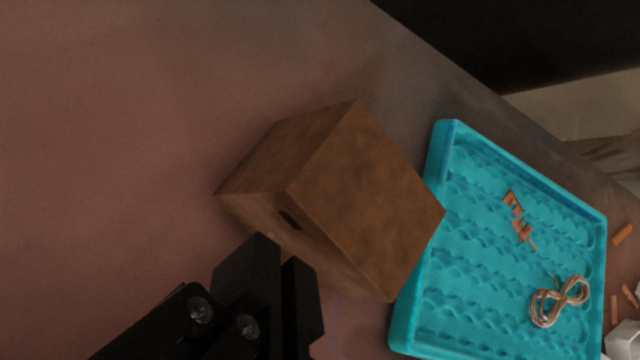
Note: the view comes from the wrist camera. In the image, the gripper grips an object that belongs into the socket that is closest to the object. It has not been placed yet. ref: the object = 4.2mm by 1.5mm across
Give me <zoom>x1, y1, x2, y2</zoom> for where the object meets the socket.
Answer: <zoom>230, 170, 330, 270</zoom>
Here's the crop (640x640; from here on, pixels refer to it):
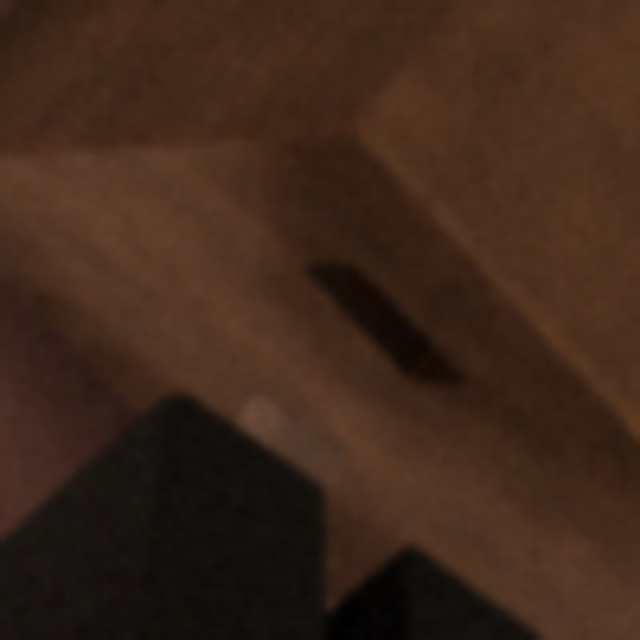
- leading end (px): (301, 424)
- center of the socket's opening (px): (384, 324)
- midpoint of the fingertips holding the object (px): (220, 580)
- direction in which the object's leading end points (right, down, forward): [0.44, -0.80, 0.41]
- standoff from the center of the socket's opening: 0.63 cm
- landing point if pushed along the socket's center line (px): (395, 299)
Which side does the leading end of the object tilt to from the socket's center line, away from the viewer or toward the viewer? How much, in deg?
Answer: 1 degree toward
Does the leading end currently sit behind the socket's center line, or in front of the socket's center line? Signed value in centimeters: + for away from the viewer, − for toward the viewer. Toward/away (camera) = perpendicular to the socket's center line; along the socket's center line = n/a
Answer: -0.31
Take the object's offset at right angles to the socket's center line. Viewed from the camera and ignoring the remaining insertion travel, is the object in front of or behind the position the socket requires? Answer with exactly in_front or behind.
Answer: in_front
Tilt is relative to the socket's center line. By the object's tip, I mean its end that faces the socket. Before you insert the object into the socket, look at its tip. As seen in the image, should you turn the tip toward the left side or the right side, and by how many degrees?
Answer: The right side, 8 degrees
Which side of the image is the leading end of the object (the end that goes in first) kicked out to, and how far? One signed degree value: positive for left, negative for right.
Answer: 8°
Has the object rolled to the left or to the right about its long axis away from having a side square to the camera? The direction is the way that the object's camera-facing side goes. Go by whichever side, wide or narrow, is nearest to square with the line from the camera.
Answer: right
